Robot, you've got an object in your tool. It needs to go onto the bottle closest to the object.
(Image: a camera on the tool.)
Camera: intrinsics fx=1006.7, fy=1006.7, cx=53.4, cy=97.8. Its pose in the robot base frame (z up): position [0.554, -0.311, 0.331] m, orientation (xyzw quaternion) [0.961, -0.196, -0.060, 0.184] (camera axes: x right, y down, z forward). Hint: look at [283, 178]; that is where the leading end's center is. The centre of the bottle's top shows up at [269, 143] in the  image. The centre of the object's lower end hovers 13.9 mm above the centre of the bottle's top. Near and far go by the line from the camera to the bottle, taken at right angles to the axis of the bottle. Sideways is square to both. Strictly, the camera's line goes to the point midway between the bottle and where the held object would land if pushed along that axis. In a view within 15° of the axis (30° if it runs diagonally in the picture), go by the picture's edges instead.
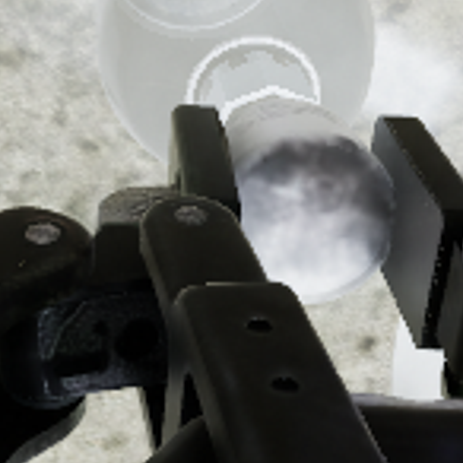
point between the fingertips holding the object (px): [289, 159]
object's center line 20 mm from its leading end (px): [304, 219]
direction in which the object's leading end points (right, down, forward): [0.06, -0.24, 0.97]
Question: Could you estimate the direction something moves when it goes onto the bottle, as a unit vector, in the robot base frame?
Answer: [0.00, 0.00, -1.00]
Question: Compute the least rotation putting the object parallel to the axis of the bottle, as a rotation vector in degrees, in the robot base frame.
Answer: [8, -3, 0]
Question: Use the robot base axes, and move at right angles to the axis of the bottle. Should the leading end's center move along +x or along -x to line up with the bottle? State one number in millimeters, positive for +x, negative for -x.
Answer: 0
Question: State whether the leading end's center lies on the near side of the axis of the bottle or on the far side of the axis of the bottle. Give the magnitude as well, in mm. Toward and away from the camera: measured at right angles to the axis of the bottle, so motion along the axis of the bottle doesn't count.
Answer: 0 mm
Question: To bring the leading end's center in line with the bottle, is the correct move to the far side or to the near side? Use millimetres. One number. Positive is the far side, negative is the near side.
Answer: 0
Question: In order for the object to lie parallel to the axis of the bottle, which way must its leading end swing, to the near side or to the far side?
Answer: near side
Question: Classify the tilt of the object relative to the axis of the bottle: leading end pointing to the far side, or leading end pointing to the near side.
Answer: far side
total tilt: 8 deg
